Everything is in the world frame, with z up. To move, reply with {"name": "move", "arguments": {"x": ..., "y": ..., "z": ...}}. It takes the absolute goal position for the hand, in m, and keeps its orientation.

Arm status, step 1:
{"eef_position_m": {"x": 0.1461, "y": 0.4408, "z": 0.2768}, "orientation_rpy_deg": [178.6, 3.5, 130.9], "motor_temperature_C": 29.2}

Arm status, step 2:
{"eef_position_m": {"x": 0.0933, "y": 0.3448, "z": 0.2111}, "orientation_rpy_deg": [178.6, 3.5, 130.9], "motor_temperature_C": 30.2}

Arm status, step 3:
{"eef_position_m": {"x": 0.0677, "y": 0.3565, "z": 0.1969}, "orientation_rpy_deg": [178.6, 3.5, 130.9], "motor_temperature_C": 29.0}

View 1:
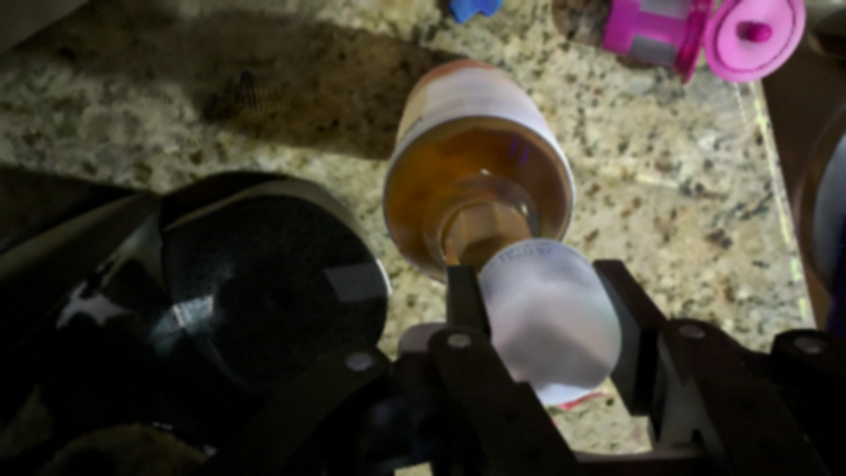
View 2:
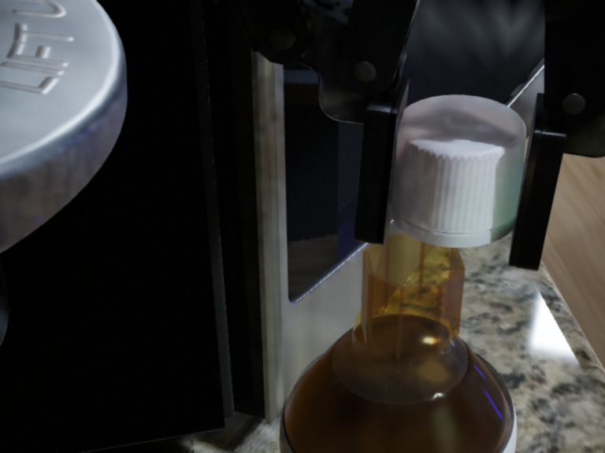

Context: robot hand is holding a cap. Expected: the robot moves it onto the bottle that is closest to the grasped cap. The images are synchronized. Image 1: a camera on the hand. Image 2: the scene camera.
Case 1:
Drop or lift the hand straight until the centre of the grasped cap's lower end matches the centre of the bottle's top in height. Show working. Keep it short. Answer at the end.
Now at {"x": 0.0677, "y": 0.3565, "z": 0.1969}
Move by {"x": 0.0000, "y": 0.0000, "z": -0.0145}
x: 0.0677 + 0.0000 = 0.0677
y: 0.3565 + 0.0000 = 0.3565
z: 0.1969 - 0.0145 = 0.1824
Answer: {"name": "move", "arguments": {"x": 0.0677, "y": 0.3565, "z": 0.1824}}
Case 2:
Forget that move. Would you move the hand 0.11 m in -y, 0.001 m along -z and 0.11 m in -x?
{"name": "move", "arguments": {"x": -0.0423, "y": 0.2465, "z": 0.1959}}
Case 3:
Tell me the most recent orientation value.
[178.6, 3.5, 130.9]
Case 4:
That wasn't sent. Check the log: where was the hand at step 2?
{"x": 0.0933, "y": 0.3448, "z": 0.2111}
